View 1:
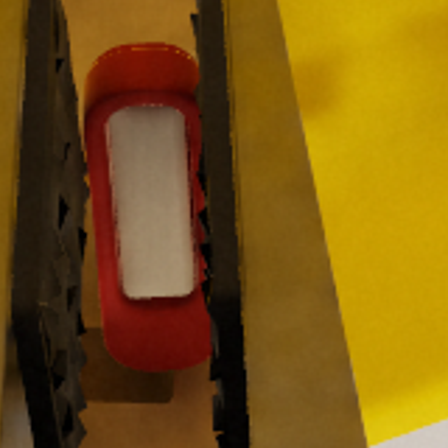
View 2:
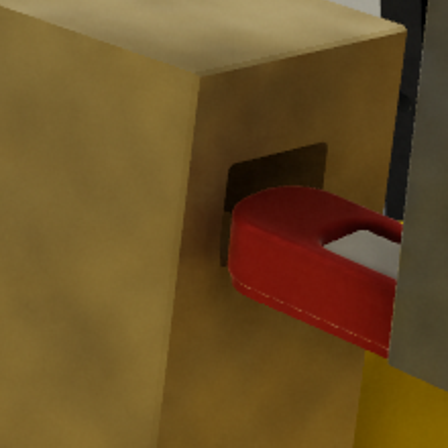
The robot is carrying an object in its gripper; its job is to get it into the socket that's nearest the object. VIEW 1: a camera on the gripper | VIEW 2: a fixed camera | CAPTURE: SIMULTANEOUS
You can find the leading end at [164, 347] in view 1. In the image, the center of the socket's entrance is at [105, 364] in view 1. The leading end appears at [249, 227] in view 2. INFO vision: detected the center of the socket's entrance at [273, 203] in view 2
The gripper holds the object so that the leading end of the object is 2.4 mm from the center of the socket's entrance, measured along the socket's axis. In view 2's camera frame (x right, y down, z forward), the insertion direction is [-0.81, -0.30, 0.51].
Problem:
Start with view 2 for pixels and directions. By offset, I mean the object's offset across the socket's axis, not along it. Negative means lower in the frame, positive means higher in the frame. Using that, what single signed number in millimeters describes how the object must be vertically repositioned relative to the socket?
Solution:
+2.9 mm

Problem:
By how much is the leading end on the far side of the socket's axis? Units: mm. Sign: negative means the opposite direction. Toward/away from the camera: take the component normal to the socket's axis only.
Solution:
-5.8

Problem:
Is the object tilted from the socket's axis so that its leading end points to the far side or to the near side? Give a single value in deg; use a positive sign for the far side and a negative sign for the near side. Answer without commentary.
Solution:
-1.6

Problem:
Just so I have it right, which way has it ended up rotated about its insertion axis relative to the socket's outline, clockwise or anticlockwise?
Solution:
Anticlockwise

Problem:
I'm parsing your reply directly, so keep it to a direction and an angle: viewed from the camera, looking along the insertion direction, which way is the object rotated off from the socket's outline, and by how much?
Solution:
counterclockwise 6.5°
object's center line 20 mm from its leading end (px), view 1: [154, 210]
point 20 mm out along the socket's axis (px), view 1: [91, 237]
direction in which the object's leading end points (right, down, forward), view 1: [0.03, 0.70, 0.71]
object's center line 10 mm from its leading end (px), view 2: [331, 263]
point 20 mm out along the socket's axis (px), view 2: [439, 264]
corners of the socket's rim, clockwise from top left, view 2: [228, 164], [329, 140], [316, 241], [216, 268]
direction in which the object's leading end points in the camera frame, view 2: [-0.81, -0.35, 0.48]
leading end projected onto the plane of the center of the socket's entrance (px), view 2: [229, 220]
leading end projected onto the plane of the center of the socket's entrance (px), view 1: [165, 361]
